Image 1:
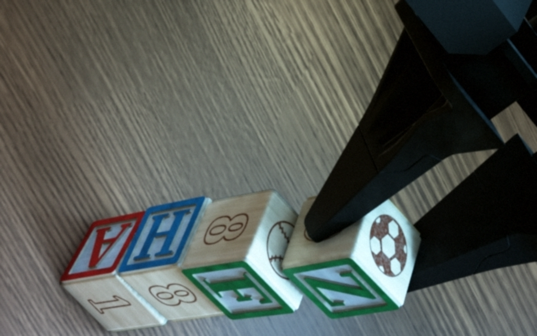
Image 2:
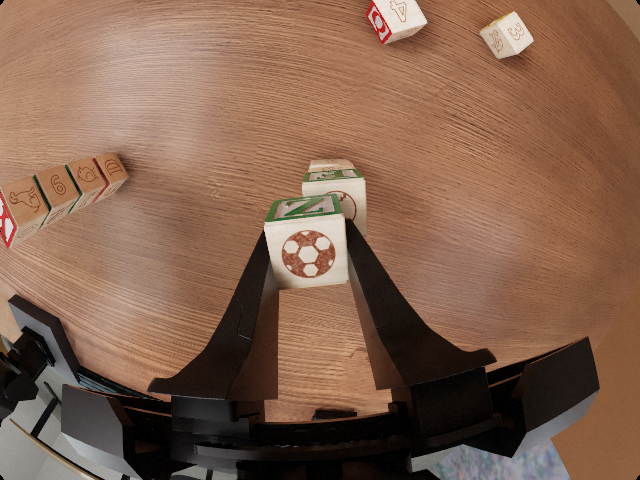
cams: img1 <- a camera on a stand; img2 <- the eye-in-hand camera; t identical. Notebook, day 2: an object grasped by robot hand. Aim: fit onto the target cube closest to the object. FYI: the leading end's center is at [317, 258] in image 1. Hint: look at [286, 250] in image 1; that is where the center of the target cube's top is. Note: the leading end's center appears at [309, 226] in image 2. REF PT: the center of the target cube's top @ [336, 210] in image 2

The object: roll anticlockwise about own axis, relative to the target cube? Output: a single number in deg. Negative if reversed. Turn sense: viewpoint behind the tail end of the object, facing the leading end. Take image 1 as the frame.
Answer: +1

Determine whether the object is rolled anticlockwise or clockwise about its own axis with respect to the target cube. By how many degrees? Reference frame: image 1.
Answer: 1° anticlockwise

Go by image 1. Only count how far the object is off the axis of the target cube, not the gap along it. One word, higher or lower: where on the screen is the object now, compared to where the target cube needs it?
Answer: lower

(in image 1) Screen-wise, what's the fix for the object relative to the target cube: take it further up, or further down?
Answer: Take it further up on the screen.

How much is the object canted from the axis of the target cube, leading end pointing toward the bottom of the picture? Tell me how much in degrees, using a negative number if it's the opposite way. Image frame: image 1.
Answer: +1

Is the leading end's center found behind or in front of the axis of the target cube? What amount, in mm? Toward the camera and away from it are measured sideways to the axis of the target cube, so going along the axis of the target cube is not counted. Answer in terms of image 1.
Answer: 14.0 mm behind
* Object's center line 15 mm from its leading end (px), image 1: [352, 252]
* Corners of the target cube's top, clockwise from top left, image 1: [274, 186], [325, 241], [298, 313], [244, 259]
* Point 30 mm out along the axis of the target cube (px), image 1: [359, 238]
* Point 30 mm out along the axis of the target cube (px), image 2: [342, 234]
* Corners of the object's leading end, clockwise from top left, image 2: [273, 200], [337, 192], [342, 250], [283, 257]
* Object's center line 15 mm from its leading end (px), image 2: [308, 239]
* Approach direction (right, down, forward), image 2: [-0.02, -0.39, 0.92]
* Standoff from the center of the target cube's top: 0.9 mm
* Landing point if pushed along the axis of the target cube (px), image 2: [309, 225]
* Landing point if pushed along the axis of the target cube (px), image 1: [314, 259]
